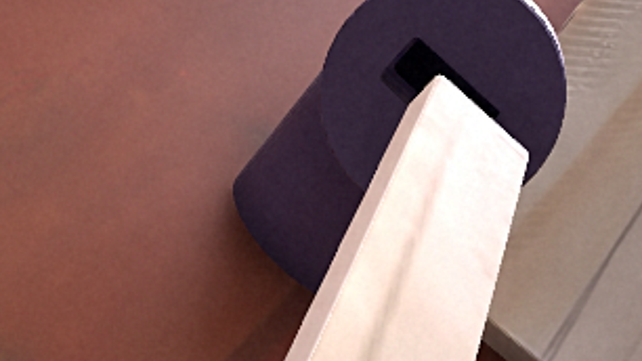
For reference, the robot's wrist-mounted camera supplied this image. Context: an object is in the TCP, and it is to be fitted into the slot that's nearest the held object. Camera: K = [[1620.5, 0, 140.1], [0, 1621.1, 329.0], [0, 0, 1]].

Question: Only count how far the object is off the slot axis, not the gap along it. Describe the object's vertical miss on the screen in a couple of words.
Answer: Too far down
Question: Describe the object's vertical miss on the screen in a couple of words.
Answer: Too far down
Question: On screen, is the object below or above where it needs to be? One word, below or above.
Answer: below
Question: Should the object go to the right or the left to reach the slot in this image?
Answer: The left
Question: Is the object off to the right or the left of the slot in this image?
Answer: The right
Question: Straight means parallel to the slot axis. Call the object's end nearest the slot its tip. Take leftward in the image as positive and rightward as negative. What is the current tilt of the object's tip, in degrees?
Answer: -3°
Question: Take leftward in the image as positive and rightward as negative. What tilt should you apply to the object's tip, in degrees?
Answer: 3°
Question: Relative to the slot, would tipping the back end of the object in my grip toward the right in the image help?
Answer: Yes
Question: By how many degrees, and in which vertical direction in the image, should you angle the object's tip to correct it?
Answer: 12° down
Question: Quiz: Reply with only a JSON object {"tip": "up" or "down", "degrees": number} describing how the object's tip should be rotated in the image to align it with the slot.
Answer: {"tip": "down", "degrees": 12}
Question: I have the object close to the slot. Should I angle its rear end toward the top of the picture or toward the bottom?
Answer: Top
